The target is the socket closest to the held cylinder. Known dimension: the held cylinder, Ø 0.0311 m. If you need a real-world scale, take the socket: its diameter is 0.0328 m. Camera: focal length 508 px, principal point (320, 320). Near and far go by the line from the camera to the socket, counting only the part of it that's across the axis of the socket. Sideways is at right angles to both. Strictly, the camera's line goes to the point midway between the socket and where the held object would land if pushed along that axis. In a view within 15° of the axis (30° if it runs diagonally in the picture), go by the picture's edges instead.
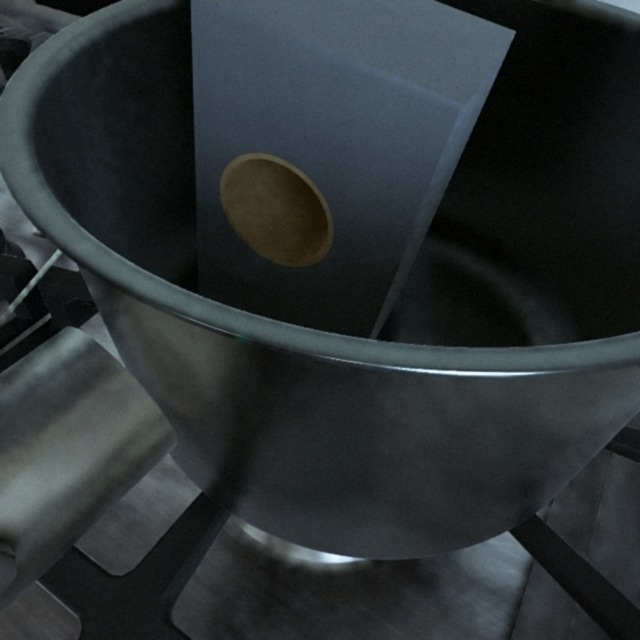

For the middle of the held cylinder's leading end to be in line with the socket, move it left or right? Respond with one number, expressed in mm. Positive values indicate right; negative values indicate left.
-1.4

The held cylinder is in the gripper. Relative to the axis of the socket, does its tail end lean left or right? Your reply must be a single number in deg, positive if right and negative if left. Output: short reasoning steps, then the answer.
Leading end at (121, 388)
20 mm back along its center line: (30, 464)
If it were straight, that would be at (43, 473)
The difference has a component of 16.2 px left
At about 5.89 px/mm, that's 16.2 / 5.89 = 2.8 mm
Its tail end leans asin(2.8 / 20) = 8° that way, so its leading end points right
Answer: -8

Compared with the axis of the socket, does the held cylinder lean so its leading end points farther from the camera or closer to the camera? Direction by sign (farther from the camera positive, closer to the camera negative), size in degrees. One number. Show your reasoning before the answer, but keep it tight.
If it were straight, the held cylinder would be seen about 71° from end-on
It's seen about 80° from end-on
Its tail end leans 80 - 71 = 9° farther from the camera, so its leading end points closer to the camera
Answer: -9

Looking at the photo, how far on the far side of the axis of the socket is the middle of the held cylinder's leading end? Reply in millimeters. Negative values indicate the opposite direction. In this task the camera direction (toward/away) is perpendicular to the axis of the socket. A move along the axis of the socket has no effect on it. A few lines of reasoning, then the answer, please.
Leading end at (121, 388), socket at (274, 214)
Gap along the axis ≈ 64.5 mm
Pushed straight in, it lands at (282, 214)
Its miss has a component of 5.5 px closer to the camera
Scale that way ≈ 2.52 px/mm
Offset = 5.5 / 2.52 = 2.2 mm
Answer: -2.2
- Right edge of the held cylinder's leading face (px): (175, 445)
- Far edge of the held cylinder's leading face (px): (113, 398)
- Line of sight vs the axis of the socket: 47 deg
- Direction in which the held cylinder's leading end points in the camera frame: [0.61, -0.60, 0.51]
